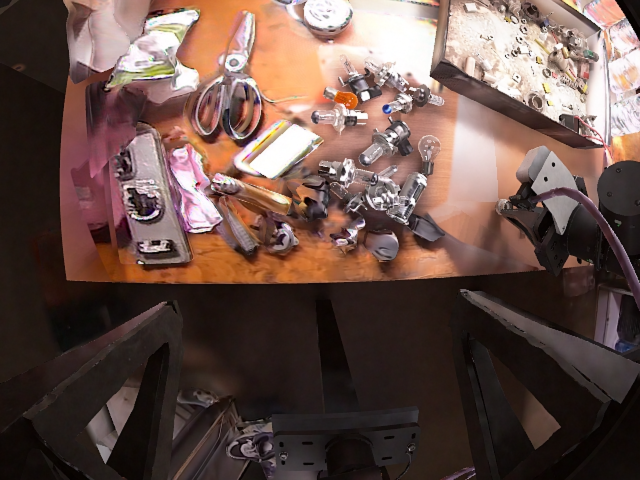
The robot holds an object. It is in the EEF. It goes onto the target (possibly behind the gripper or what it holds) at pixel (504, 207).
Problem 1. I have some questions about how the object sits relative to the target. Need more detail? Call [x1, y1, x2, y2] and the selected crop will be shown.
[440, 150, 540, 250]
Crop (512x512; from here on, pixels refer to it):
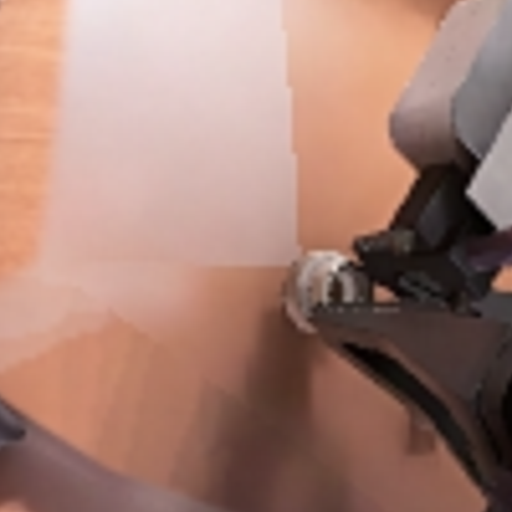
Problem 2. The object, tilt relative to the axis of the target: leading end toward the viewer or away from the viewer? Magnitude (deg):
Unclear from this view: probably between 15.0° toward and 19.0° away. A closer look or another angle would help.
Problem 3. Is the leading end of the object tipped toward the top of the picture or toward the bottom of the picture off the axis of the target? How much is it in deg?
Unclear from this view: probably between 16.0° up and 18.0° down. A closer look or another angle would help.
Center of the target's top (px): [331, 292]
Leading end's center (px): [335, 295]
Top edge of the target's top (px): [328, 251]
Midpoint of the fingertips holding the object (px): [343, 291]
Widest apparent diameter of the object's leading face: 68 px
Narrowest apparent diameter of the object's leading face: 52 px
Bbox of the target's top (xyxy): [299, 251, 362, 333]
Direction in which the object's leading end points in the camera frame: [-0.04, -0.07, 1.00]
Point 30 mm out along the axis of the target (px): [396, 290]
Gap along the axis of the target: 7 mm
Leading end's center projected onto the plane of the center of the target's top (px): [321, 296]
